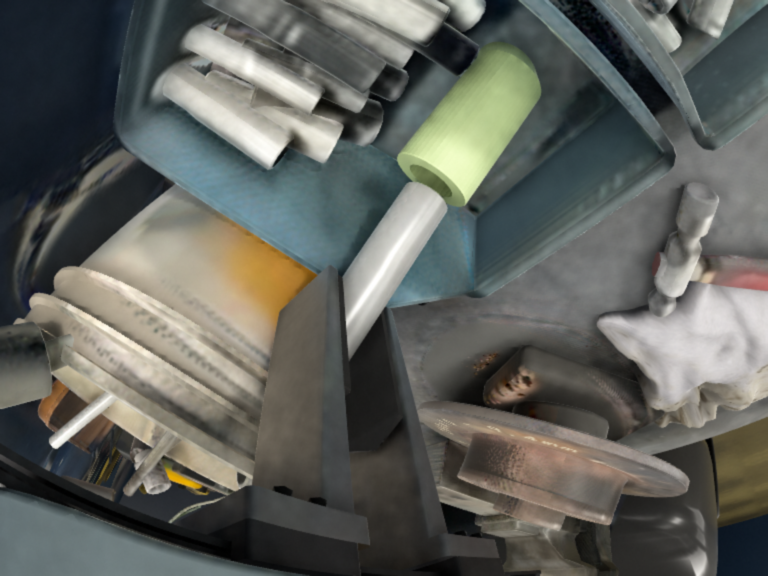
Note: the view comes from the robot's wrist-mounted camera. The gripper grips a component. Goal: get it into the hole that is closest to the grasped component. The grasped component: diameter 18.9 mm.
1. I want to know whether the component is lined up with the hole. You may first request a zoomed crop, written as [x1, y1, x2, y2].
[250, 160, 490, 400]
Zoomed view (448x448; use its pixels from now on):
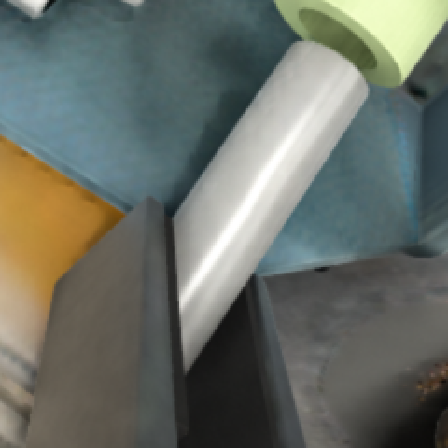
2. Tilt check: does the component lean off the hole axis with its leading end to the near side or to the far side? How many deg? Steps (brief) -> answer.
If it were straight, the component would be seen about 74° from end-on
It's seen about 68° from end-on
Its tail end leans 74 - 68 = 6° to the near side, so its leading end points to the far side
Final answer: 6° to the far side
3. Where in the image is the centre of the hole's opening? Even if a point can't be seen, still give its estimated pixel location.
[337, 39]
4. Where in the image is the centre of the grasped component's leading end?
[331, 67]
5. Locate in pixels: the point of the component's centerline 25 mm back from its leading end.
[266, 163]
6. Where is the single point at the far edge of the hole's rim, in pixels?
[329, 50]
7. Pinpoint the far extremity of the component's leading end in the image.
[321, 80]
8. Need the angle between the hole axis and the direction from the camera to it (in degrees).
72
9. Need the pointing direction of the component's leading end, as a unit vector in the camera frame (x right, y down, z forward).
[0.54, -0.83, 0.13]
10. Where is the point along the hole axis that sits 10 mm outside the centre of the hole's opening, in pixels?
[310, 76]
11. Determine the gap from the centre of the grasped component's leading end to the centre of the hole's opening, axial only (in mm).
5.3
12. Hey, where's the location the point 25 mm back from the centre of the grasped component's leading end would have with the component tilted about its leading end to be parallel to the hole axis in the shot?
[261, 163]
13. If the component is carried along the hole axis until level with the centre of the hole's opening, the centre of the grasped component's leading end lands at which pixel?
[345, 48]
